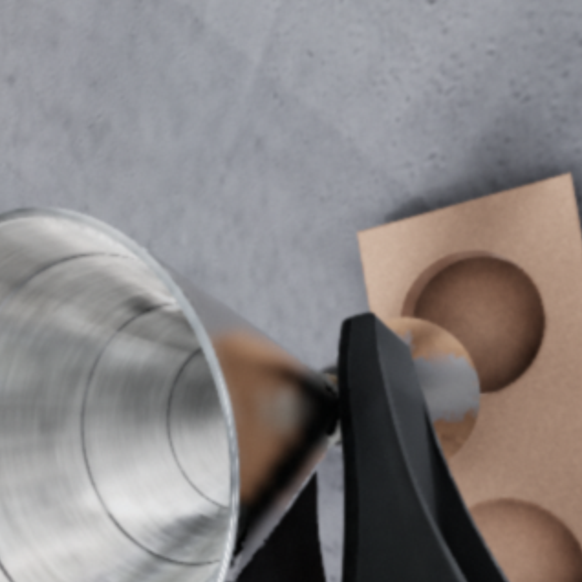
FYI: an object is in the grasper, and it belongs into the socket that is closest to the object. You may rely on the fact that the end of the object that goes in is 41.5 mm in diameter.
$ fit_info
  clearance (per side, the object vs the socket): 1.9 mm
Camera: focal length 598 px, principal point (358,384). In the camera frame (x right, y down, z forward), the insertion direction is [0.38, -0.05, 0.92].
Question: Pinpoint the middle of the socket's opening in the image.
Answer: (469,323)
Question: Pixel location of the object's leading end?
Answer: (402,395)
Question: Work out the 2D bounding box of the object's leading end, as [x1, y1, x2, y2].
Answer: [332, 317, 480, 471]
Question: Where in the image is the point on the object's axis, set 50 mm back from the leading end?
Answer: (321,409)
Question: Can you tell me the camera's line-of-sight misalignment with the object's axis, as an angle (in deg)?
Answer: 18.4°
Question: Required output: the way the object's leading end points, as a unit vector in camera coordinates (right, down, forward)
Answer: [0.38, -0.04, 0.92]
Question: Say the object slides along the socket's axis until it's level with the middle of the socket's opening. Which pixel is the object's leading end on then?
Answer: (435,388)
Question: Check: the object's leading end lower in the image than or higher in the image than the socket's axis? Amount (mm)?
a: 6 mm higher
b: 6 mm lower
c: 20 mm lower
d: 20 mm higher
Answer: c
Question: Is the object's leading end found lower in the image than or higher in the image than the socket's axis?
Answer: Lower
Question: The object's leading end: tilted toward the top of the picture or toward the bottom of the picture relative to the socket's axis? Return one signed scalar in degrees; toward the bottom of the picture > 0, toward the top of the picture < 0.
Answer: 0.7
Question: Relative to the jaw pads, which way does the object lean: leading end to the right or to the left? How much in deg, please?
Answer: Right, 0.3°
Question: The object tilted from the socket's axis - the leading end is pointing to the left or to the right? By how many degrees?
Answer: 0.0°
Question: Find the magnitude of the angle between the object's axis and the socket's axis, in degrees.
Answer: 0.7°
